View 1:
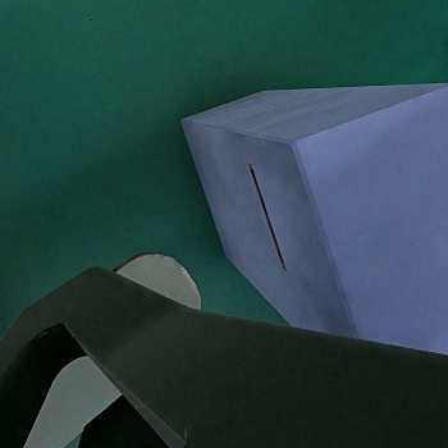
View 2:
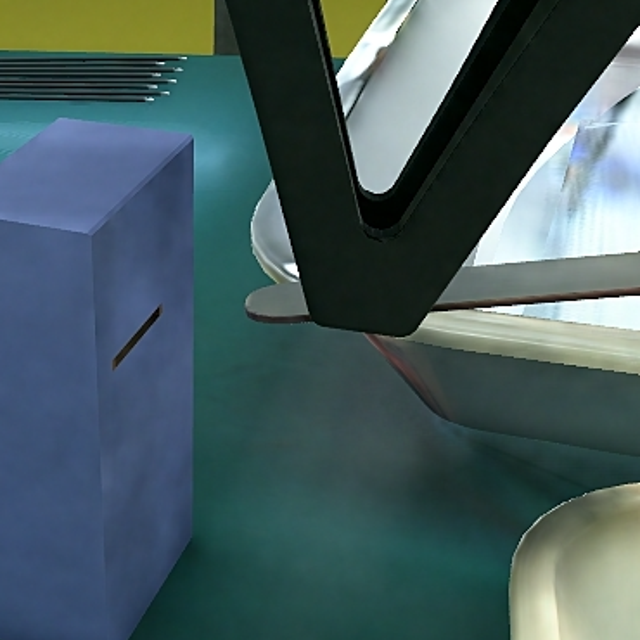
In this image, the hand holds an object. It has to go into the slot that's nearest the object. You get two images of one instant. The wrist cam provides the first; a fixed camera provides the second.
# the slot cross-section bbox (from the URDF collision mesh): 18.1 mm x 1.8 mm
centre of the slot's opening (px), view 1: x=267, y=217
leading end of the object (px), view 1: x=188, y=274
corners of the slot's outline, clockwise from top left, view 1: x=249, y=168, x=253, y=169, x=285, y=266, x=281, y=263
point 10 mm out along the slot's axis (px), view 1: x=214, y=237
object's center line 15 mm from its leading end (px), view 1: x=113, y=337
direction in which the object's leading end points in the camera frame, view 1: [0.78, -0.59, 0.21]
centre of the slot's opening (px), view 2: x=138, y=336
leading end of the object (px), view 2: x=245, y=305
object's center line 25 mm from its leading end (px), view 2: x=414, y=291
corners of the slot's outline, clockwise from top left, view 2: x=159, y=305, x=159, y=315, x=115, y=368, x=114, y=357
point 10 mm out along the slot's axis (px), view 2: x=197, y=347
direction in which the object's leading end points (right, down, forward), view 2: [-0.98, 0.07, 0.20]
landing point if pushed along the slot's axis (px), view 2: x=141, y=287
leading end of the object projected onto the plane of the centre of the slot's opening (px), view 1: x=286, y=237
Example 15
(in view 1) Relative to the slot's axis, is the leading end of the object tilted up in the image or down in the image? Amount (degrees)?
18° up
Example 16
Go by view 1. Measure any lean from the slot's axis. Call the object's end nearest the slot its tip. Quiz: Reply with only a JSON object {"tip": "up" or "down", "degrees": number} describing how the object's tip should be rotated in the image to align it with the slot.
{"tip": "down", "degrees": 18}
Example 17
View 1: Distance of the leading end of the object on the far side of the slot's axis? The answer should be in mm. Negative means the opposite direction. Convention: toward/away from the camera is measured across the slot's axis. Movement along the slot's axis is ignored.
-7
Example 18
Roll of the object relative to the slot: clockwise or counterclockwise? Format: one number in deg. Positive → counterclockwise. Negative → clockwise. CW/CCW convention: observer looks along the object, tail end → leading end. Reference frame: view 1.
-9
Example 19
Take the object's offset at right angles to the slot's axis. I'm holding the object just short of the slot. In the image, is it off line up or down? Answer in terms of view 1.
down
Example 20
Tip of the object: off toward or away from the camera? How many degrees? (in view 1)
Away, 2°
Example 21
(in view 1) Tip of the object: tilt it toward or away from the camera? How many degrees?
Toward, 2°
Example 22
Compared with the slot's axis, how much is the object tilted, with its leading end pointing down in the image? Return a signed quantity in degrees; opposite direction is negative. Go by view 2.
15
